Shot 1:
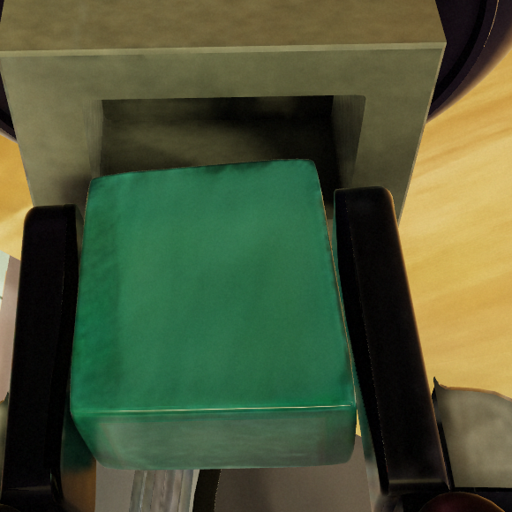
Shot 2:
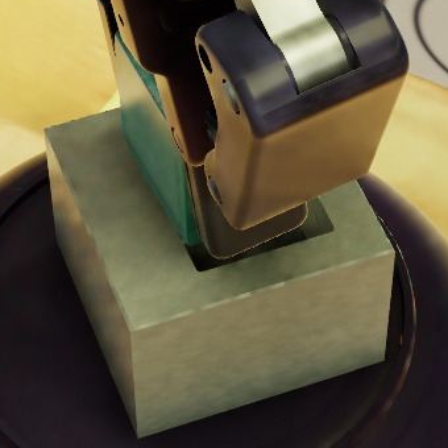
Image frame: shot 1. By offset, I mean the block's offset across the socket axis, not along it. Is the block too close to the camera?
No.
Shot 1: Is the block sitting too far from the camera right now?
Yes
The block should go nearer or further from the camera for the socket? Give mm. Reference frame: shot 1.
Nearer, 5 mm.
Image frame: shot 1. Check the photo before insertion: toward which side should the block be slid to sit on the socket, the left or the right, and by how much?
The right, 2 mm
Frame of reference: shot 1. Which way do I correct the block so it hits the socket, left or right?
right
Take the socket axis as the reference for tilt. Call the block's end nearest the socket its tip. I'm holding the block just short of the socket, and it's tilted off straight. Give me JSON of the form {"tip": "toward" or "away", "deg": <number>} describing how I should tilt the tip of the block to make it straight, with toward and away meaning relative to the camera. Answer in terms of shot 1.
{"tip": "away", "deg": 3}
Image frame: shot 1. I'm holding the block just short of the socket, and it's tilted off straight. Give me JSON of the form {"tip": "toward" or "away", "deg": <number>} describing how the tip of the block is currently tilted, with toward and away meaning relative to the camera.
{"tip": "toward", "deg": 3}
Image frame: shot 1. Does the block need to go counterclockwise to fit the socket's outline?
No
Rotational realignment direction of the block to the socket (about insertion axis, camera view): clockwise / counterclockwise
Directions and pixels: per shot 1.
clockwise
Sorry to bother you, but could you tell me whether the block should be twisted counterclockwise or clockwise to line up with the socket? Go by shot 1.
Clockwise
